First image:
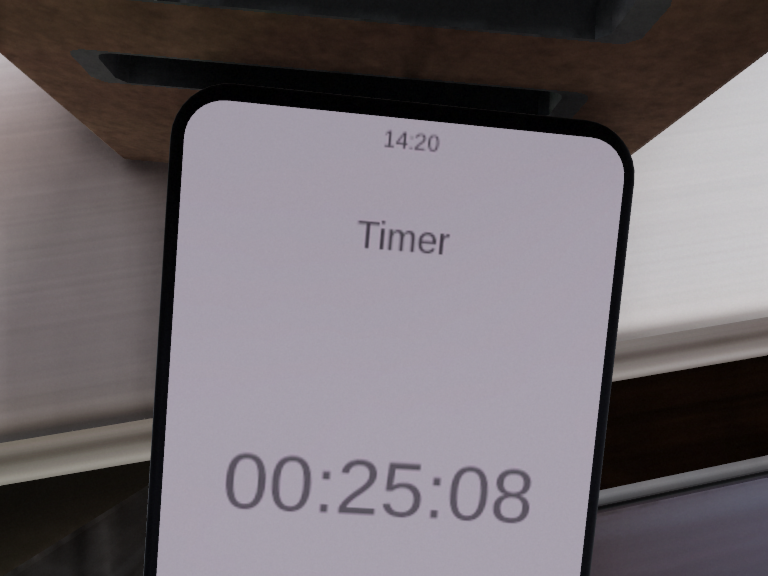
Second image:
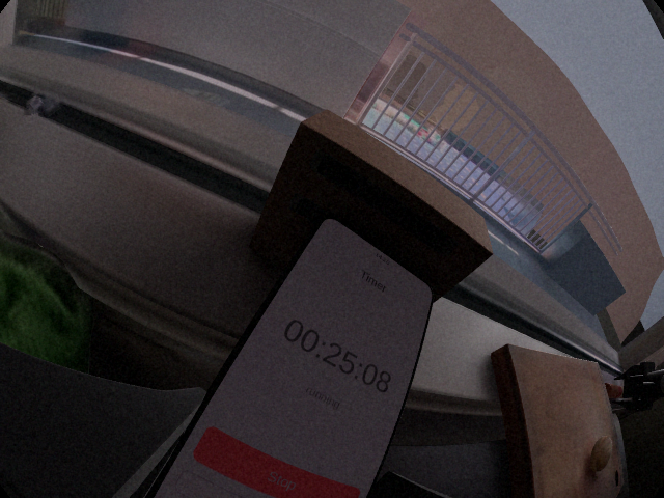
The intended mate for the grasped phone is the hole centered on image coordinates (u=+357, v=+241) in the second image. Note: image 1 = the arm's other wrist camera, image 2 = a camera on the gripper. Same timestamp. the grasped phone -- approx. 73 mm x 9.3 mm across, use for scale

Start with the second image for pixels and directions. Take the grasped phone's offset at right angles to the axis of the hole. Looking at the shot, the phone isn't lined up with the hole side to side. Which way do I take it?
Left

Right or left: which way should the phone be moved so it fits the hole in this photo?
left

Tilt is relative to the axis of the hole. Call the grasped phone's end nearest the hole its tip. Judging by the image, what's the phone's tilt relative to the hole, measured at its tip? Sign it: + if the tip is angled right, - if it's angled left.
3°

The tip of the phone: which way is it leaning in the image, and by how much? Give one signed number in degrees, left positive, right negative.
-3°

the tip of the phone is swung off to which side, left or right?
right

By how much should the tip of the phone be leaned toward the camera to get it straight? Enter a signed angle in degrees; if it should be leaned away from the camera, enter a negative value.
-10°

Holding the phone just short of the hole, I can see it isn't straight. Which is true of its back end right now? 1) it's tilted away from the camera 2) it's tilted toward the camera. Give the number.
1

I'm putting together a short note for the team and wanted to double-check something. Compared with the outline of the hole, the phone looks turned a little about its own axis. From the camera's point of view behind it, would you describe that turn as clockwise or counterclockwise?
Clockwise

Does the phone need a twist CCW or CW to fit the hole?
It needs a 3° twist CCW.

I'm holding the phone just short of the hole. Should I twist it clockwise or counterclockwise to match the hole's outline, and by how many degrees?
Counterclockwise, 3 degrees.
